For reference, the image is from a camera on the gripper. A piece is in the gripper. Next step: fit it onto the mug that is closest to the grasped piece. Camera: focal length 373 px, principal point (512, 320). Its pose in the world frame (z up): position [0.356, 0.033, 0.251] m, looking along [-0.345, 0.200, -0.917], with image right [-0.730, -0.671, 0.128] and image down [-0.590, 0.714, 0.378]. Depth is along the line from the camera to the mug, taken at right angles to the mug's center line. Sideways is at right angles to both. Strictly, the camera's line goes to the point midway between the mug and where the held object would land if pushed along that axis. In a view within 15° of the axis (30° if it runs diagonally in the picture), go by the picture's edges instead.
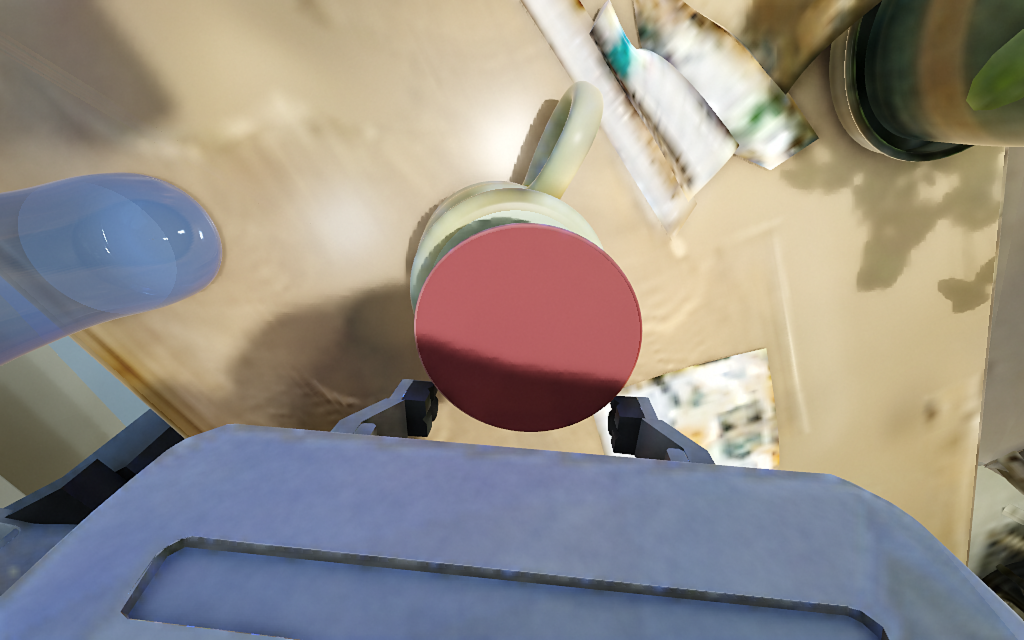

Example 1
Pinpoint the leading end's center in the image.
(525, 336)
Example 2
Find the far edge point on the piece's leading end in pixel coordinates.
(559, 423)
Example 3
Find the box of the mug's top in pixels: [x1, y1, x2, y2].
[415, 195, 607, 380]
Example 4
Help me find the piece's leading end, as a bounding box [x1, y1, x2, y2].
[416, 223, 640, 427]
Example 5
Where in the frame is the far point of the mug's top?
(544, 374)
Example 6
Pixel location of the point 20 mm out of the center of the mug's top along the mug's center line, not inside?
(520, 312)
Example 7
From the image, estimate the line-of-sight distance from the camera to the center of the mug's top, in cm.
18.1 cm
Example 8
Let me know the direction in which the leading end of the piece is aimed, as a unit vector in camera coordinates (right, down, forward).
[0.08, -0.38, 0.92]
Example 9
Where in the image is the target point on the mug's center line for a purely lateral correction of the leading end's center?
(526, 326)
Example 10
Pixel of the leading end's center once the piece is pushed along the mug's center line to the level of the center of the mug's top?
(513, 306)
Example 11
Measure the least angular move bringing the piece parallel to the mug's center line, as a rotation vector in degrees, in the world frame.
[8, -9, 0]
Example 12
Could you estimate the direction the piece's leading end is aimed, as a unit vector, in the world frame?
[-0.15, -0.15, -0.98]
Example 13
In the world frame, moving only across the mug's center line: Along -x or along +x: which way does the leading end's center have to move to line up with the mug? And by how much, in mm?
+x, 3 mm
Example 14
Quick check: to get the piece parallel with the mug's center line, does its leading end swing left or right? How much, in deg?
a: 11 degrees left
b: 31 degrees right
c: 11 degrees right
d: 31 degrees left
a
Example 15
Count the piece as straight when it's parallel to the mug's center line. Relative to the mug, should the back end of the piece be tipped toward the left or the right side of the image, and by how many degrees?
Toward the right side, 11 degrees
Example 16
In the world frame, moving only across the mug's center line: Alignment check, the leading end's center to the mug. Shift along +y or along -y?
-y
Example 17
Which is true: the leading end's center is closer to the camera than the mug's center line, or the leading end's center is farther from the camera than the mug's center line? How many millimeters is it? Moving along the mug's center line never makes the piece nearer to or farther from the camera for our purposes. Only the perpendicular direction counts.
farther, 4 mm
